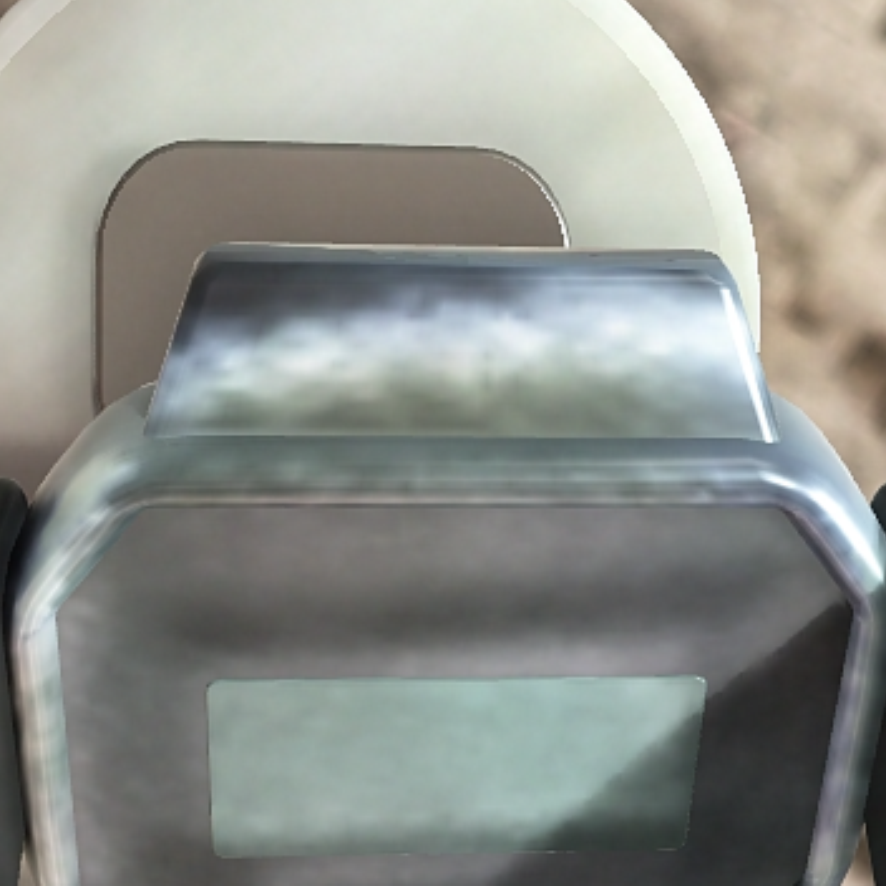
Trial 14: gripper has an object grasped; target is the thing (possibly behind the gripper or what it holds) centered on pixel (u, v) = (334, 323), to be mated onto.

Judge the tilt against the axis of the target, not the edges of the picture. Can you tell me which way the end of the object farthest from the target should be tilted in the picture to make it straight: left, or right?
Left

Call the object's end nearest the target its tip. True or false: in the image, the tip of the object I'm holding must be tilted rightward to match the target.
True

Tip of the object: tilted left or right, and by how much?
Left by 2°

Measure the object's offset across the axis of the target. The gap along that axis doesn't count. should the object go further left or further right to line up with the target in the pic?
further left

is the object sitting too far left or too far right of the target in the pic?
too far right

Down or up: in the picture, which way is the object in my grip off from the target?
down

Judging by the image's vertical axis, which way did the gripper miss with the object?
Down

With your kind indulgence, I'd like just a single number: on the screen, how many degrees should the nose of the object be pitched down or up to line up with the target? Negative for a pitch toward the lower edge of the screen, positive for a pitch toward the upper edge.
-17°

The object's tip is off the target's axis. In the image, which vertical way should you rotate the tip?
Down

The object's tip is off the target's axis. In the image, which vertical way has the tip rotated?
Up
